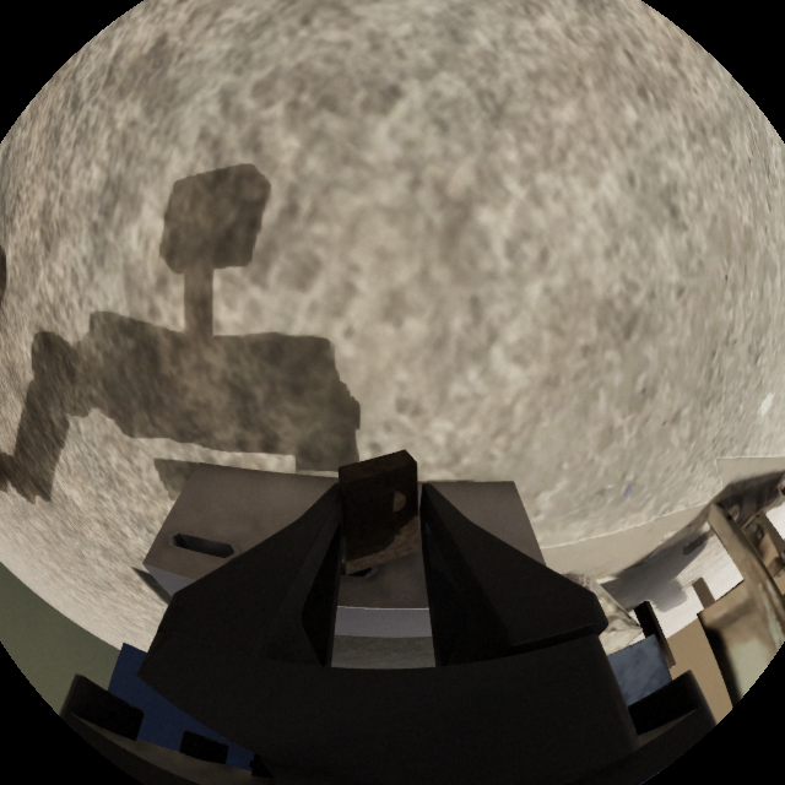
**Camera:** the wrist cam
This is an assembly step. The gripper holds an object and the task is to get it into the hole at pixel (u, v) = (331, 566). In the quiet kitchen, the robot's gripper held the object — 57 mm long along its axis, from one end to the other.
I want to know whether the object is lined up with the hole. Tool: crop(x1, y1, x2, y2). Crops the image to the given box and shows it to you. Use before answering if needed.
crop(240, 330, 530, 620)
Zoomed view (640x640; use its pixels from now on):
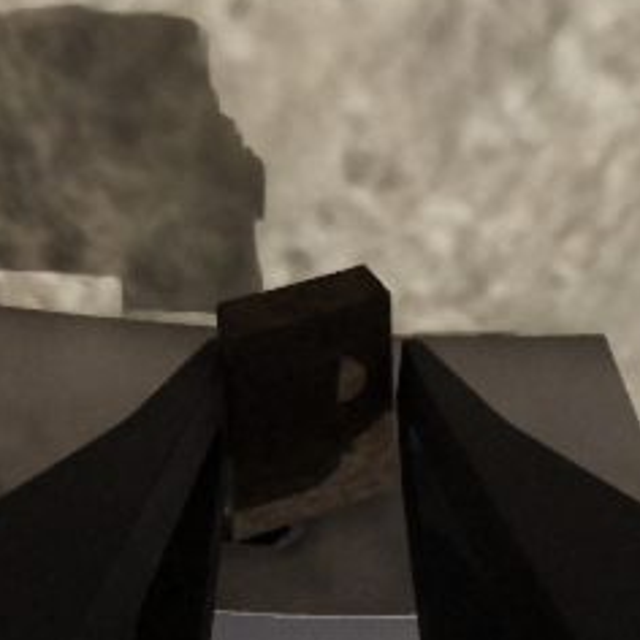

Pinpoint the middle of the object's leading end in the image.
(314, 513)

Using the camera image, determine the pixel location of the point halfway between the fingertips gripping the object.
(315, 368)

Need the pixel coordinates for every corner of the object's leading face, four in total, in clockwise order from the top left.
(233, 537), (389, 483), (392, 488), (235, 542)

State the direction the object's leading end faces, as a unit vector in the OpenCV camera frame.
[0.00, 0.90, 0.44]

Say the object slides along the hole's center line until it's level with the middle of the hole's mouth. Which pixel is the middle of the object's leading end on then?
(313, 525)

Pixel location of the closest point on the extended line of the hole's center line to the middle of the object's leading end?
(198, 511)

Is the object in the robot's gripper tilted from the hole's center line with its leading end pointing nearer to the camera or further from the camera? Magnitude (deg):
3.9° nearer

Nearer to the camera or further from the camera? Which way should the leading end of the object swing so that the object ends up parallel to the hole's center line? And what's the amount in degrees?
3.9° further

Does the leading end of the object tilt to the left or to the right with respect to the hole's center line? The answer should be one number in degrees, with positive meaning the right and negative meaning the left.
3.8

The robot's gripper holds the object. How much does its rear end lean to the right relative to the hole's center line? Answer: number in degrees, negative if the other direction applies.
-3.8

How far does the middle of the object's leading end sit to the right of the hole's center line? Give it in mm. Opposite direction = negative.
22.9

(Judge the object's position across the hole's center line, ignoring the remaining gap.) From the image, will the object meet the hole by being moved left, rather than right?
Yes

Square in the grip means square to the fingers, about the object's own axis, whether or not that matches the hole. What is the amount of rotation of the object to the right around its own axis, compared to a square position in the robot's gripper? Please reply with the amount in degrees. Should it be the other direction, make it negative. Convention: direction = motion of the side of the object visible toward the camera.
22.7
